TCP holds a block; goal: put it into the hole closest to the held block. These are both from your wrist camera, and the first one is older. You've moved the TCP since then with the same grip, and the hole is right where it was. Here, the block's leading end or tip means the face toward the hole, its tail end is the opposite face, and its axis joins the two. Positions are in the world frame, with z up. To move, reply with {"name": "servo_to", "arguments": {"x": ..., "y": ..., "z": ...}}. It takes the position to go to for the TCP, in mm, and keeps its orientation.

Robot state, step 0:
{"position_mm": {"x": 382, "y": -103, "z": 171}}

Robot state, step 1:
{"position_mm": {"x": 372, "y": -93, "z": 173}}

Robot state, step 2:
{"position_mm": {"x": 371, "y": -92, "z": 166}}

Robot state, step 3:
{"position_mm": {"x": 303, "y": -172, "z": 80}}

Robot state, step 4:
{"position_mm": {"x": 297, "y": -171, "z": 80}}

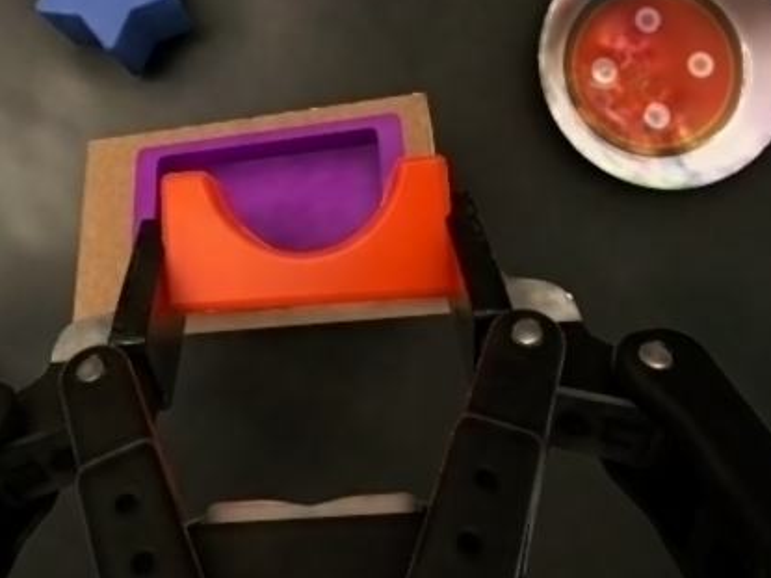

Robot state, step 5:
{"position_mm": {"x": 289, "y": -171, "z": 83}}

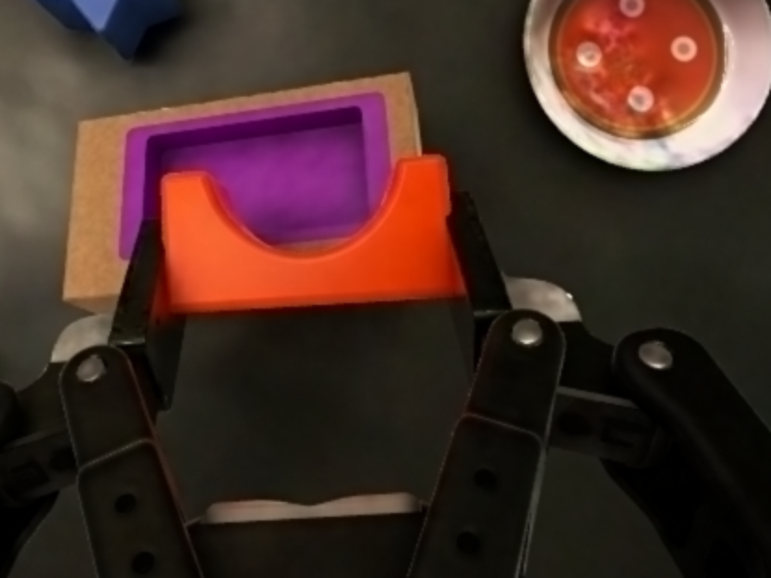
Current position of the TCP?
{"x": 289, "y": -171, "z": 83}
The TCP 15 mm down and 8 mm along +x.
{"name": "servo_to", "arguments": {"x": 297, "y": -171, "z": 68}}
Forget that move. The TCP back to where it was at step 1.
{"name": "servo_to", "arguments": {"x": 372, "y": -93, "z": 173}}
